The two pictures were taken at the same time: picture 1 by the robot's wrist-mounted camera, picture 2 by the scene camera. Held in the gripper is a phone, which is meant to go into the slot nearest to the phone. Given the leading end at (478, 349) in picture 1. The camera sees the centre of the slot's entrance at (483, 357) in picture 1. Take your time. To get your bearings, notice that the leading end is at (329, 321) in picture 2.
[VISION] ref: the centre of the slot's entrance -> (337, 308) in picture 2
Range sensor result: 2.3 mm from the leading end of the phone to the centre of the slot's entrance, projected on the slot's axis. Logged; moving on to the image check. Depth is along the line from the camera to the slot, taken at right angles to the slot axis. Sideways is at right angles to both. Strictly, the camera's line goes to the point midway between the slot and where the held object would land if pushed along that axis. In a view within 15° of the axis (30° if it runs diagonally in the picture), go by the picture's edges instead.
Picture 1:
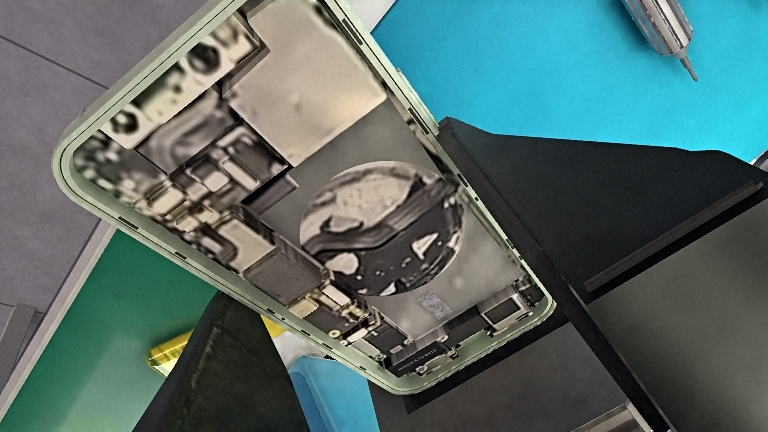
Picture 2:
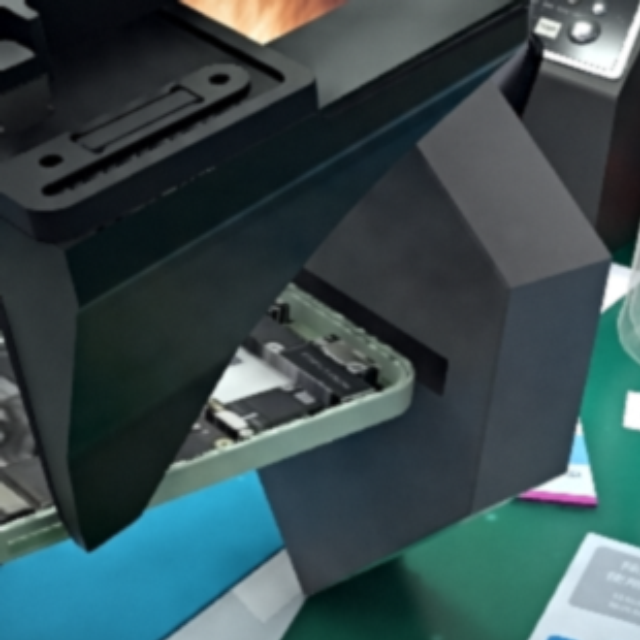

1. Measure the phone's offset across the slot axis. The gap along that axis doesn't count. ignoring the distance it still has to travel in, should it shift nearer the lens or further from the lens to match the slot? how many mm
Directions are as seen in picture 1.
nearer the lens, 2.5 mm

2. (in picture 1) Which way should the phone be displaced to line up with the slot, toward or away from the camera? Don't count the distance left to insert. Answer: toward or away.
toward

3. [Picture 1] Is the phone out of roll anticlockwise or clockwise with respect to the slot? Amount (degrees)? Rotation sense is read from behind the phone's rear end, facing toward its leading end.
Clockwise, 1°

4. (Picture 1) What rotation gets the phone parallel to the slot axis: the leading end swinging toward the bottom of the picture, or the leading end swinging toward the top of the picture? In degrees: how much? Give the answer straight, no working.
Down, 1°
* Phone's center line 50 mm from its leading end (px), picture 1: (411, 289)
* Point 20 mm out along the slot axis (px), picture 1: (461, 335)
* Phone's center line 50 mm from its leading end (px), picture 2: (144, 375)
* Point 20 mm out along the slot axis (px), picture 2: (267, 328)
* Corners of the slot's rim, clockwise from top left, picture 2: (240, 226), (448, 360), (442, 397), (237, 262)
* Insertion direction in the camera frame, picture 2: [0.63, -0.27, 0.73]
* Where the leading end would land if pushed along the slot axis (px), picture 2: (337, 318)
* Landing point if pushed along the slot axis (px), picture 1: (480, 352)

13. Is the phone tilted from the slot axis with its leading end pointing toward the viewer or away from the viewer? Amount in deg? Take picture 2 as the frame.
Away, 1°
